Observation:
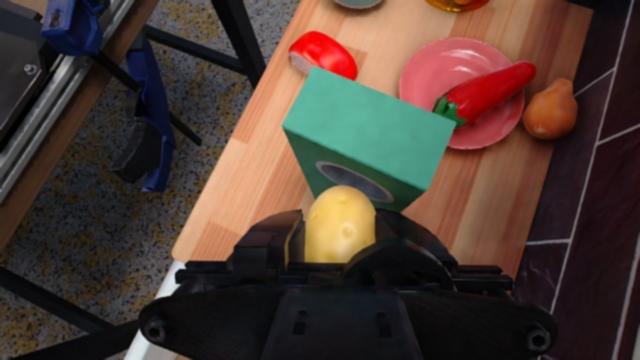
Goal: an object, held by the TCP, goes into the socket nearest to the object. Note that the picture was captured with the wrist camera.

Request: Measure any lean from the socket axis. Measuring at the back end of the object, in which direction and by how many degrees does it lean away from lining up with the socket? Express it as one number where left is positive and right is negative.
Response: -21.7°
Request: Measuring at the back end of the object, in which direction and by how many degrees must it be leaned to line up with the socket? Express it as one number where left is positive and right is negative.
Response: +21.7°
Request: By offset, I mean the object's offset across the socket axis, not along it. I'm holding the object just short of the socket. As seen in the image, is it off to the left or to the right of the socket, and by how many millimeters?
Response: To the left, 3.1 mm
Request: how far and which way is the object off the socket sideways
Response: 3.1 mm left
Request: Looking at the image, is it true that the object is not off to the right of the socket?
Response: Yes
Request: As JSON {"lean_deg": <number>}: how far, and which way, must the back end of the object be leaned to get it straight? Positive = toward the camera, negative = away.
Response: {"lean_deg": -2.4}
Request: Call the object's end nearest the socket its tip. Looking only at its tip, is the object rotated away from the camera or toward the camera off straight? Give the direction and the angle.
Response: Away from the camera, 2.4°
